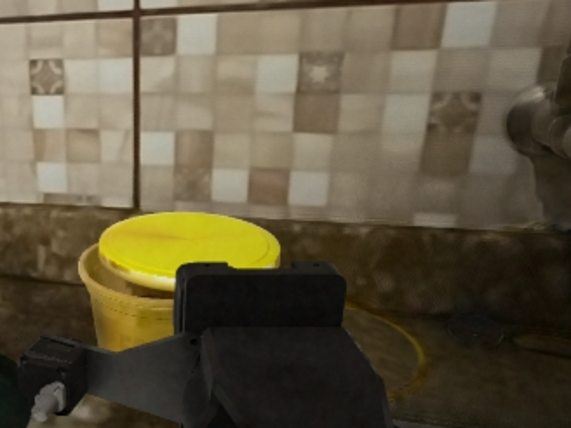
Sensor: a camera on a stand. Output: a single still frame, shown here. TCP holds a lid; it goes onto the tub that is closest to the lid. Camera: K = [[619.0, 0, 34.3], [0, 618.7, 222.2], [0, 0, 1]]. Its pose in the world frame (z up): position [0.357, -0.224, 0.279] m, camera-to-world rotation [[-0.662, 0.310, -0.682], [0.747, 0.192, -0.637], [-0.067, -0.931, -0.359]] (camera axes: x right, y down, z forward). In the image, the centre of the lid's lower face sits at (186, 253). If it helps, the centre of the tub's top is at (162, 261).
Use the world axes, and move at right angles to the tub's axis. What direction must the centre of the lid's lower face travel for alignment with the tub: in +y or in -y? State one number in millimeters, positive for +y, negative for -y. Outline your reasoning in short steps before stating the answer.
Move right ≈ -15.9 mm, along [-0.49, 0.87, 0.00]
Move away from the camera ≈ -0.6 mm, along [-0.87, -0.49, 0.00]
y: -15.9 × 0.87 + -0.6 × -0.49 = -13.5 mm
Answer: -13.5
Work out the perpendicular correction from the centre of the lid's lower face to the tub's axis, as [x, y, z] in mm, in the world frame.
[8.4, -13.5, 0.0]
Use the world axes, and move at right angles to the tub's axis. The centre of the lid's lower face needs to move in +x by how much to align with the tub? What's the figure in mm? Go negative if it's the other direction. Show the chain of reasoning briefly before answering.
Move right ≈ -15.9 mm, along [-0.49, 0.87, 0.00]
Move away from the camera ≈ -0.6 mm, along [-0.87, -0.49, 0.00]
x: -15.9 × -0.49 + -0.6 × -0.87 = 8.3 mm
Answer: 8.3
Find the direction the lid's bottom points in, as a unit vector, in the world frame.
[0.01, 0.00, -1.00]
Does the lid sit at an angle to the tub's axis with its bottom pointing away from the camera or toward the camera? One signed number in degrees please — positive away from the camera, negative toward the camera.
-1
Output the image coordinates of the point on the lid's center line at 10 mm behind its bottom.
(186, 239)
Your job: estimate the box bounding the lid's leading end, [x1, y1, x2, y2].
[98, 222, 280, 293]
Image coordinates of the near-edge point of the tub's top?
(159, 302)
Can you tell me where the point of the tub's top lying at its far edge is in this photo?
(163, 229)
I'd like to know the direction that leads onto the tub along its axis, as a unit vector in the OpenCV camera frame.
[0.07, 0.93, 0.36]
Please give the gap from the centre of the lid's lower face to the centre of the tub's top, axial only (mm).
6.2 mm
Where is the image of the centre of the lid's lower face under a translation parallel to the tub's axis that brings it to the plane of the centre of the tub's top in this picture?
(186, 261)
